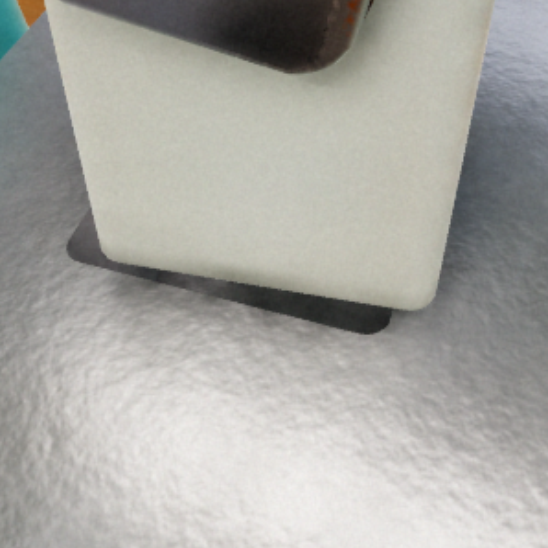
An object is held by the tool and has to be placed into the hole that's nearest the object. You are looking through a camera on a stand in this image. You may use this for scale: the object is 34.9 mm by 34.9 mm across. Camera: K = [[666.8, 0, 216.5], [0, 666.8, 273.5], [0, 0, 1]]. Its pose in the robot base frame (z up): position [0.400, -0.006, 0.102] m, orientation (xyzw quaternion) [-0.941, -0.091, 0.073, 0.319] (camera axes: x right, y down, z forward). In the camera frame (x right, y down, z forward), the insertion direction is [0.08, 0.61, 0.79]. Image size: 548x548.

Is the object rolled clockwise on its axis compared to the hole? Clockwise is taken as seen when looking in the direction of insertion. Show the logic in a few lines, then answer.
Across its leading end, its midline runs from (147, 152) to (443, 189)
Matched to the hole, that would run from (152, 143) to (441, 200)
So it's rolled about 5° anticlockwise
=> No

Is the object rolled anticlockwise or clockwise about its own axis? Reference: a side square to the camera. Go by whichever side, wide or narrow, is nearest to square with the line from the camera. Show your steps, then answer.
Across its leading end, its midline runs from (147, 152) to (443, 189)
Square to the camera, that would run from (141, 171) to (442, 168)
So it's rolled about 11° clockwise
=> Clockwise

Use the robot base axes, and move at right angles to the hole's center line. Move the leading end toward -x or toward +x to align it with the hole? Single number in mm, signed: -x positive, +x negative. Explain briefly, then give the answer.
Move to the right ≈ -2.9 mm, along [0.98, 0.18, 0.00]
Move further from the camera ≈ 1.7 mm, along [-0.18, 0.98, 0.00]
x: -2.9 × 0.98 + 1.7 × -0.18 = -3.1 mm
=> +3.1

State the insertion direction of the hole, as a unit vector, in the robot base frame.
[0.00, 0.00, -1.00]

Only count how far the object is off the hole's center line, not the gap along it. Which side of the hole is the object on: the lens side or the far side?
the lens side

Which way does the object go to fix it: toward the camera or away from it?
Away from the camera, 1.7 mm.

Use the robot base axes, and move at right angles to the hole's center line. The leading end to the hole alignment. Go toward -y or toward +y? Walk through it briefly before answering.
Move to the right ≈ -2.9 mm, along [0.98, 0.18, 0.00]
Move further from the camera ≈ 1.7 mm, along [-0.18, 0.98, 0.00]
y: -2.9 × 0.18 + 1.7 × 0.98 = 1.1 mm
=> +y
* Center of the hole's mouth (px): (263, 177)
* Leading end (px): (288, 170)
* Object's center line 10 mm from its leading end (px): (288, 101)
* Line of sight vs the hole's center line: 46°
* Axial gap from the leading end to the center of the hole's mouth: 2.7 mm
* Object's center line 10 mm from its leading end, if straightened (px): (288, 100)
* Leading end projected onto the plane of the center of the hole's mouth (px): (288, 186)
